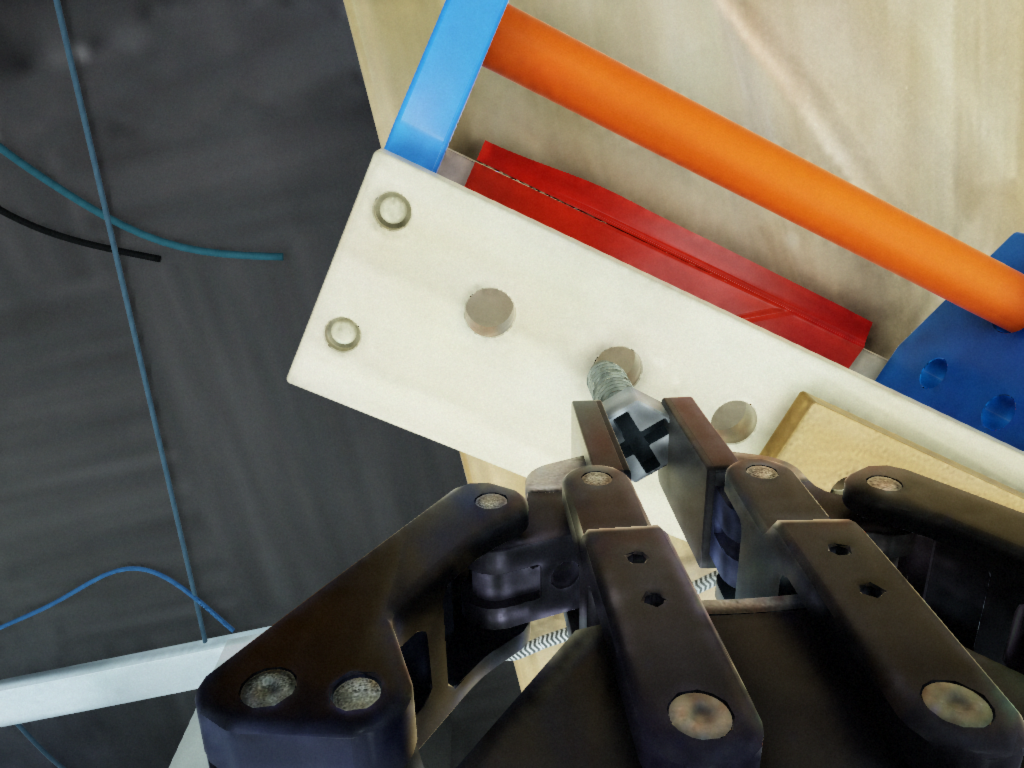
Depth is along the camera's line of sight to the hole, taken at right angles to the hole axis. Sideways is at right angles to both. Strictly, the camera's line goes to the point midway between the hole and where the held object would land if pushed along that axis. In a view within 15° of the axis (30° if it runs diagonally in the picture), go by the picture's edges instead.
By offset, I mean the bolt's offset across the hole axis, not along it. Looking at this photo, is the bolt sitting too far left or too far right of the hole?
It's sitting too far left.
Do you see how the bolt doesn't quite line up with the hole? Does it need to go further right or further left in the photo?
It needs to go further right.
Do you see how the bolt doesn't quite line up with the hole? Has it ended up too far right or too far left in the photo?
It's ended up too far left.
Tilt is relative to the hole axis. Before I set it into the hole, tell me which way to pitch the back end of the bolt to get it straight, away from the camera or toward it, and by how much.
Away from the camera by 2.4°
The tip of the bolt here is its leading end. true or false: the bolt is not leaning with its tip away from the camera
false
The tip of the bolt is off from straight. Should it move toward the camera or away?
toward
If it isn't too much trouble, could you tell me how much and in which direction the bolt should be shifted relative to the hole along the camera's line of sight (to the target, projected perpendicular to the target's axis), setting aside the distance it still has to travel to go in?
2 mm away from the camera
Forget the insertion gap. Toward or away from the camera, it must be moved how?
Away from the camera
